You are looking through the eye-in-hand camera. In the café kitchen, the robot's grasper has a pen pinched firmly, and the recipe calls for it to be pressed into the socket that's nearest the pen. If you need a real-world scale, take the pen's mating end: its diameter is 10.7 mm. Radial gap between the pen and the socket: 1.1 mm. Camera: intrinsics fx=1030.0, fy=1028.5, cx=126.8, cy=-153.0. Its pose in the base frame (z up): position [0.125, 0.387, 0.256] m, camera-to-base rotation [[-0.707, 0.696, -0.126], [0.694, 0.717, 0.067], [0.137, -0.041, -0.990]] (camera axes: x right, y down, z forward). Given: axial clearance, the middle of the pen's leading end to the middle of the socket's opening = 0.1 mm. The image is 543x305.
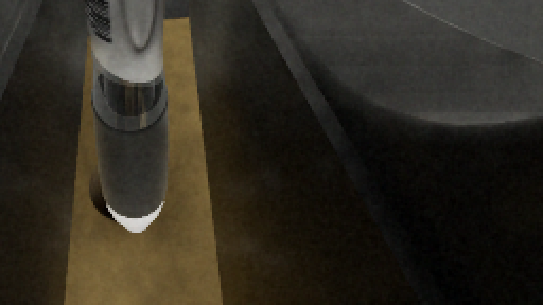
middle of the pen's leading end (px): (136, 222)
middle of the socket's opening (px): (124, 186)
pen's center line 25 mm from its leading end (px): (133, 171)
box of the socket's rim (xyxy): [89, 151, 160, 222]
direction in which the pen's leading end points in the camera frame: [0.02, 0.61, 0.79]
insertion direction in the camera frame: [0.05, 0.61, 0.79]
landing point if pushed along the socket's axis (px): (136, 222)

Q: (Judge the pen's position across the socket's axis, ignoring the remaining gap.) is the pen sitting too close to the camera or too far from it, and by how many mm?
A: too close to the camera, 6.7 mm

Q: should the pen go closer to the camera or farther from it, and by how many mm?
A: farther from the camera, 6.7 mm

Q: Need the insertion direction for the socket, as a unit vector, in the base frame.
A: [0.29, 0.52, -0.80]

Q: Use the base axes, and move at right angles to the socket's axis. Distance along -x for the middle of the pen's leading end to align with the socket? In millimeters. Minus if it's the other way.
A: 2.6

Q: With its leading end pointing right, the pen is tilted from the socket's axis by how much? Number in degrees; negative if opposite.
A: -1.2

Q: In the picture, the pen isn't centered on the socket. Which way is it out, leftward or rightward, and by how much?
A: Rightward, 1.2 mm

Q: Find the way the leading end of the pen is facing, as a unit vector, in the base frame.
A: [0.31, 0.50, -0.81]
